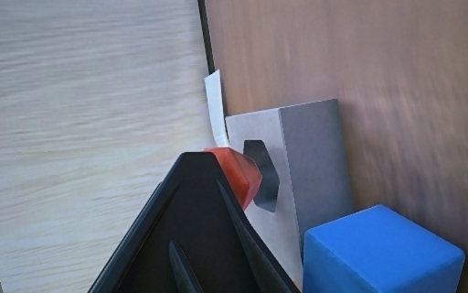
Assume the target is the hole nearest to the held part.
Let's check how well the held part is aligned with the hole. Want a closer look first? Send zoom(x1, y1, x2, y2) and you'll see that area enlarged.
zoom(180, 100, 310, 230)
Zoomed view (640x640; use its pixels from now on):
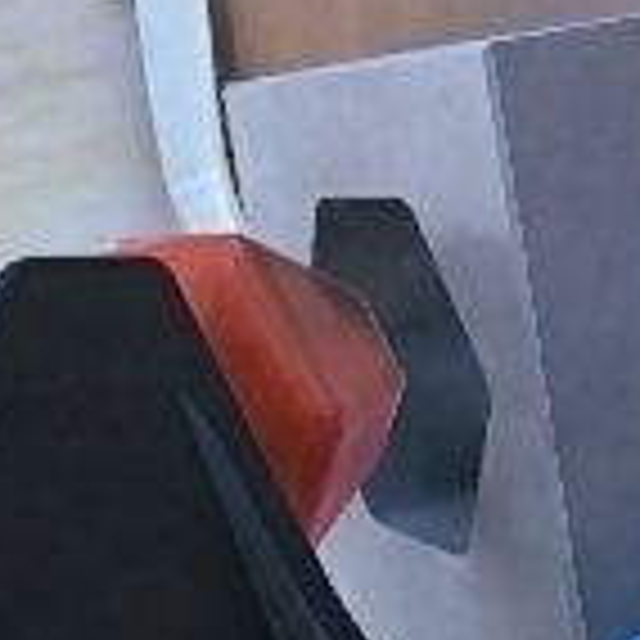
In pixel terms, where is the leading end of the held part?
x=334, y=375
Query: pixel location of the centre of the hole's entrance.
x=388, y=369
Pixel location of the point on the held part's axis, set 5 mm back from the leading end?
x=289, y=387
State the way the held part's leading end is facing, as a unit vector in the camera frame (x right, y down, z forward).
[0.72, -0.12, 0.68]
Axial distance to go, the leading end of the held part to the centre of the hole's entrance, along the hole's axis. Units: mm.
4.6 mm
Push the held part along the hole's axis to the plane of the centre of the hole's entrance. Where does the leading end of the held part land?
x=384, y=362
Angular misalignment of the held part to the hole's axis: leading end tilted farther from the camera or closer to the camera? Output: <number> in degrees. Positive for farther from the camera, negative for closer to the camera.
+21
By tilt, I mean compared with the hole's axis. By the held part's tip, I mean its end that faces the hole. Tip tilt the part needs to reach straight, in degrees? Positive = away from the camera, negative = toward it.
-21°
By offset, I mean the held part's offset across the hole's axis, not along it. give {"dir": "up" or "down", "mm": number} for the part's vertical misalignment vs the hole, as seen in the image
{"dir": "up", "mm": 0.6}
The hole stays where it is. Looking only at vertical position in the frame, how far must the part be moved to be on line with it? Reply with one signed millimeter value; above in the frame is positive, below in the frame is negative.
-0.6 mm
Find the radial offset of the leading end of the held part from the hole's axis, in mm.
0.7 mm
